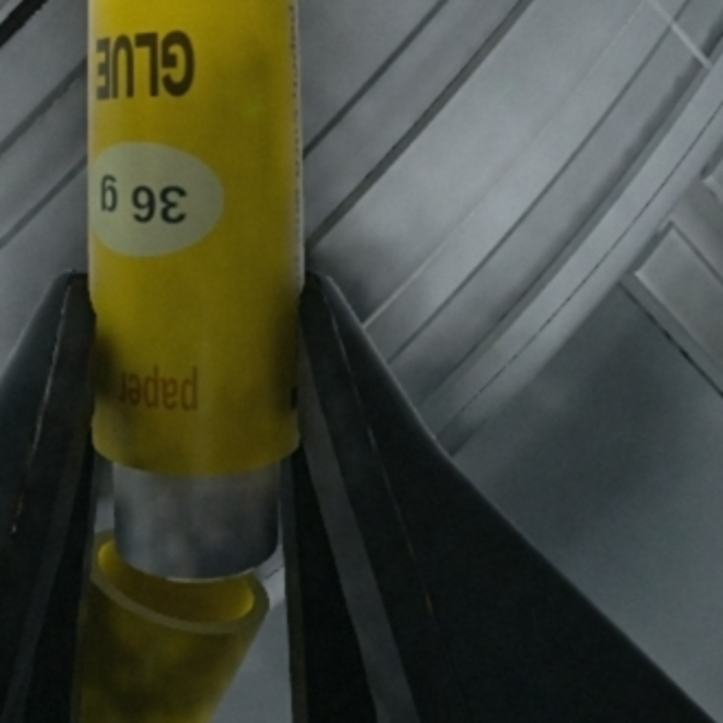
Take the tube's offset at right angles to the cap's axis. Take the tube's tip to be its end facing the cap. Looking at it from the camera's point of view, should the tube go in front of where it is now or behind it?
behind
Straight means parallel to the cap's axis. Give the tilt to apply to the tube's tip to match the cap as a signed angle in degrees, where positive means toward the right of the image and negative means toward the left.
-19°
